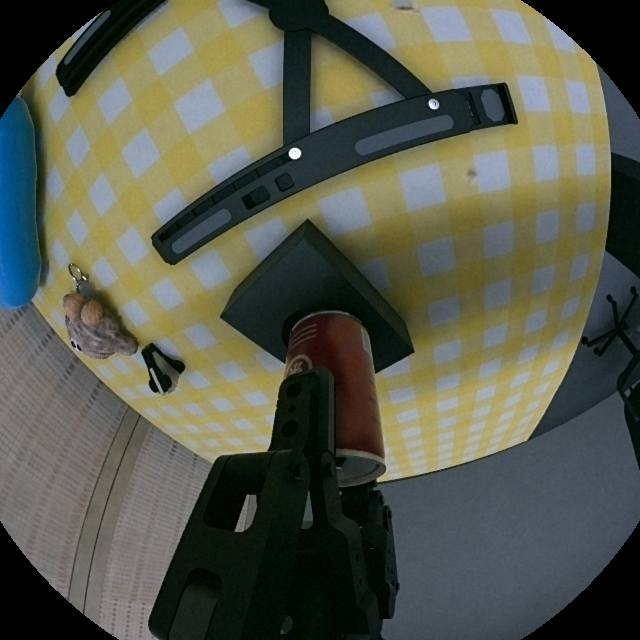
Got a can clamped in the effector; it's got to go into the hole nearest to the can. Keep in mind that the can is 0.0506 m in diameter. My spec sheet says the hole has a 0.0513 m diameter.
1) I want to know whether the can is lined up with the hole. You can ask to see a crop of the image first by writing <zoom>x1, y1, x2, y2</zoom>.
<zoom>240, 200, 430, 390</zoom>
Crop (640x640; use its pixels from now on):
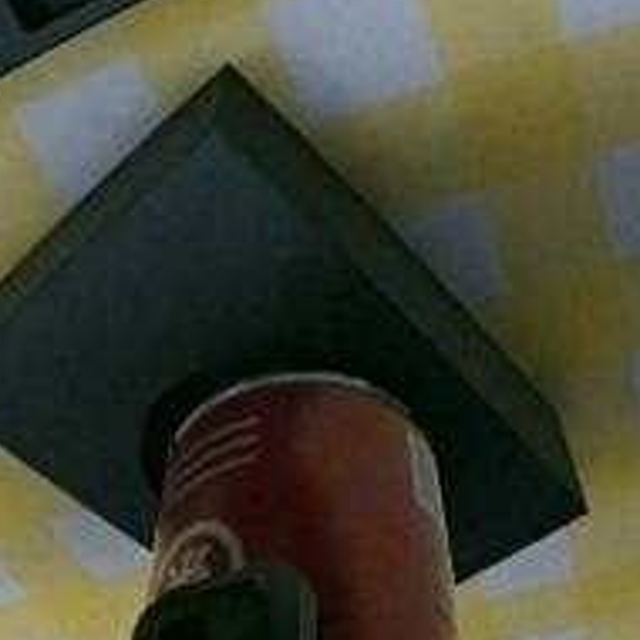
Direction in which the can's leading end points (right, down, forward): [0.03, -0.64, 0.77]
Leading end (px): [301, 473]
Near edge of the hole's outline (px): [264, 359]
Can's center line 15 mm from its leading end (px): [301, 531]
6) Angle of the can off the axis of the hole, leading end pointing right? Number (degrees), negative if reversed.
0
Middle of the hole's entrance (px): [262, 460]
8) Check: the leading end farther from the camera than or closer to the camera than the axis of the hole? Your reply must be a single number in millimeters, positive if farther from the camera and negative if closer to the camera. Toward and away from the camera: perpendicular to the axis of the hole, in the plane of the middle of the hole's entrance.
-8.4
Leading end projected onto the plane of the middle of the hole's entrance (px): [301, 430]
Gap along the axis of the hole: 12.4 mm
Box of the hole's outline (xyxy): [138, 360, 387, 542]
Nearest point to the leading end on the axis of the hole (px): [260, 502]
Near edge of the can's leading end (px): [307, 367]
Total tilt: 1°
